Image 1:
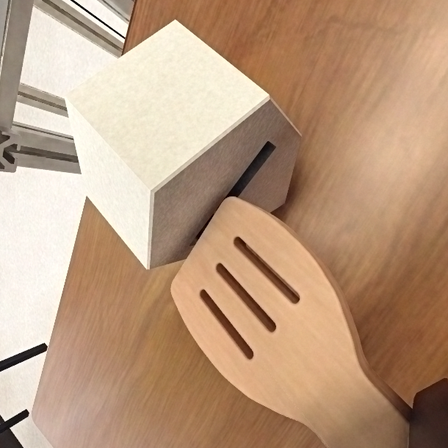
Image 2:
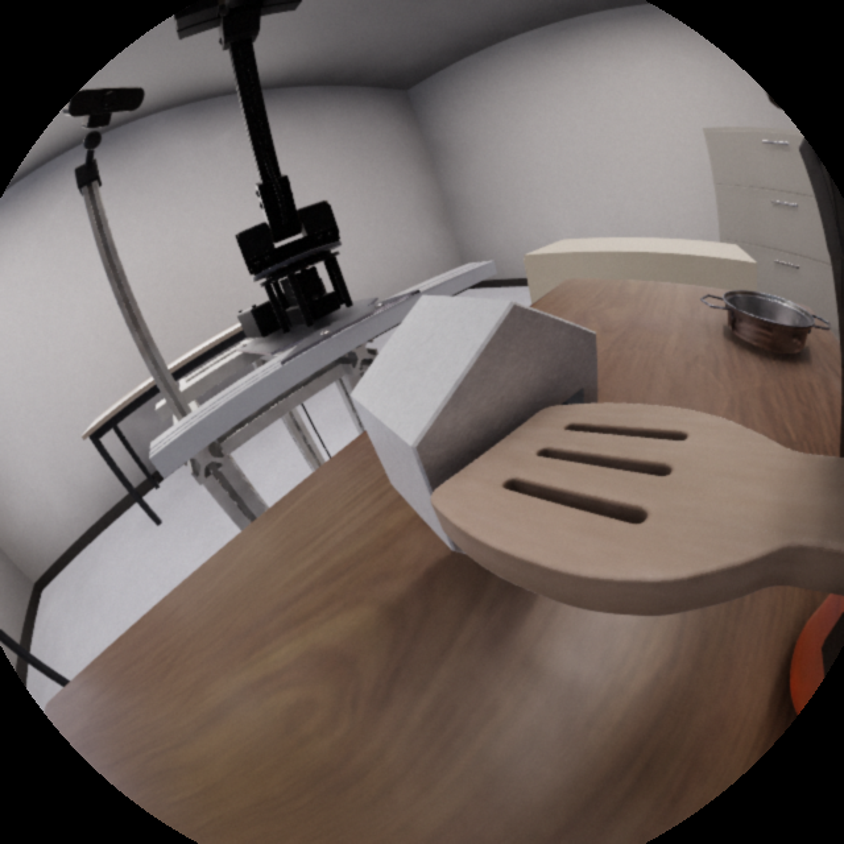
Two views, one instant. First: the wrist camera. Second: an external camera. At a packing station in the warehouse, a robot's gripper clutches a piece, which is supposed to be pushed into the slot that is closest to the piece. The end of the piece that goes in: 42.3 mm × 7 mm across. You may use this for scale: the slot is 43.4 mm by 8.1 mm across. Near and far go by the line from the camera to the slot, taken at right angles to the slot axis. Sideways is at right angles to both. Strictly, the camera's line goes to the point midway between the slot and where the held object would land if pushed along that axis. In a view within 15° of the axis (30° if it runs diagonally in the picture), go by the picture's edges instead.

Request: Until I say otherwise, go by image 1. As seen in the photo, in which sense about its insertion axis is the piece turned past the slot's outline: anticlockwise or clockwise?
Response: clockwise
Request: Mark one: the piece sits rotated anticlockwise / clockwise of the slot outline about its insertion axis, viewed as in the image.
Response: clockwise
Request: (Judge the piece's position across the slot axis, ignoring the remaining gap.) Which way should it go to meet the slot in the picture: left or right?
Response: Right
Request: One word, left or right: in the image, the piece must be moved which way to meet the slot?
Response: right
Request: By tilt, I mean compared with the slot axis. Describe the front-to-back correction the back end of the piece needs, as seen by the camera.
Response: Leaning away from the camera
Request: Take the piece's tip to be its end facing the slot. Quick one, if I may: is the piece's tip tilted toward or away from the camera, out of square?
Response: Away
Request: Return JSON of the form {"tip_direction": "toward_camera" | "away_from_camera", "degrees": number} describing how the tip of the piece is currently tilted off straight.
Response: {"tip_direction": "away_from_camera", "degrees": 16}
